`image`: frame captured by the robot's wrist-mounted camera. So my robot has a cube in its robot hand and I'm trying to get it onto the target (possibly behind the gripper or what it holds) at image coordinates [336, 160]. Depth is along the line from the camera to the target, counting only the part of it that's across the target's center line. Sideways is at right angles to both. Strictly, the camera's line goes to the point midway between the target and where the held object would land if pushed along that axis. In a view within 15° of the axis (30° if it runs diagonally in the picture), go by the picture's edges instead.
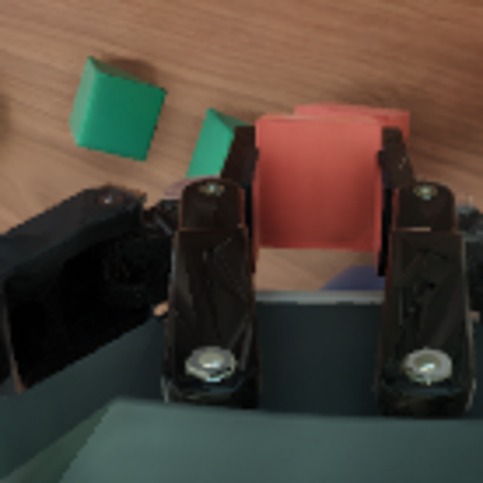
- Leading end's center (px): (317, 170)
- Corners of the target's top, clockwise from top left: (294, 105), (389, 116), (379, 217), (286, 202)
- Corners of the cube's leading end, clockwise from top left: (264, 112), (373, 116), (369, 226), (261, 223)
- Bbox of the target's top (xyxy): [286, 105, 389, 217]
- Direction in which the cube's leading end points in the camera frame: [0.06, -0.03, 1.00]
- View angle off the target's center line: 19 degrees
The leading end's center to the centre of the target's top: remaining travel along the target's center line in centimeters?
Hard to tell from this far: probably 1.8 to 4.1 cm. A closer look would help.
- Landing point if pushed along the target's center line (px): (342, 160)
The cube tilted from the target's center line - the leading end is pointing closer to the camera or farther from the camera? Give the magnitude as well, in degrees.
Farther, 18 degrees
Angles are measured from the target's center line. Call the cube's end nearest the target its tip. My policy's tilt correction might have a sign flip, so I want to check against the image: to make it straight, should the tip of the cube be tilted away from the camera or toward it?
The tip should be tilted toward the camera.
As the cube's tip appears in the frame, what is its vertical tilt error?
Tip tilted up
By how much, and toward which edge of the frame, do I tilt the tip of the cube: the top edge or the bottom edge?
7° toward the bottom edge
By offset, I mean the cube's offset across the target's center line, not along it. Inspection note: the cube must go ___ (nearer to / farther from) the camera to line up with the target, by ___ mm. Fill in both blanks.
Farther from, 2 mm
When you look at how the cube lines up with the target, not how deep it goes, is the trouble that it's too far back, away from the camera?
No
